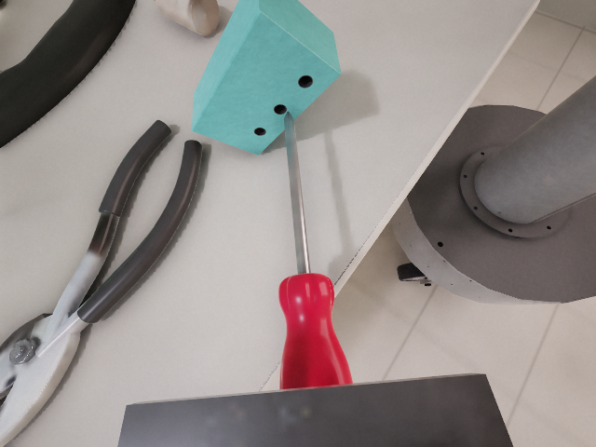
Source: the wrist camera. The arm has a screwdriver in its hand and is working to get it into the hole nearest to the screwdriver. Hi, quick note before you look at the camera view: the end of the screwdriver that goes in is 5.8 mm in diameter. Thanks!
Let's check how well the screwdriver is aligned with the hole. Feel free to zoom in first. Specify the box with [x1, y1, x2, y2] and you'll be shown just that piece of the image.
[240, 80, 340, 180]
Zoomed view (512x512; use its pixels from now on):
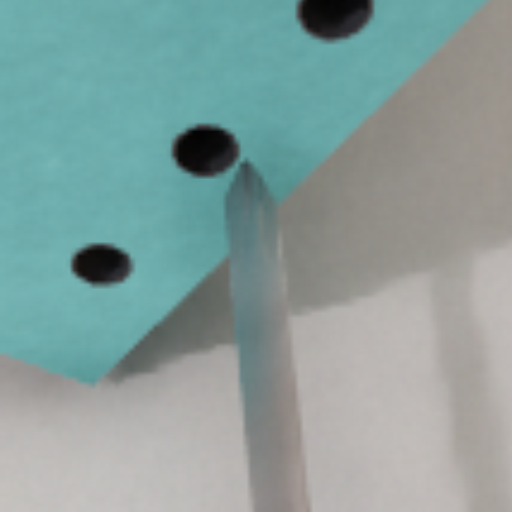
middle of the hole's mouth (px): [205, 151]
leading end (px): [246, 164]
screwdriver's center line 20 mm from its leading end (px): [261, 312]
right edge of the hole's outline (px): [236, 149]
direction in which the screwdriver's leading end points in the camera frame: [-0.09, -0.93, 0.35]
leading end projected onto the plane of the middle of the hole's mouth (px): [245, 147]
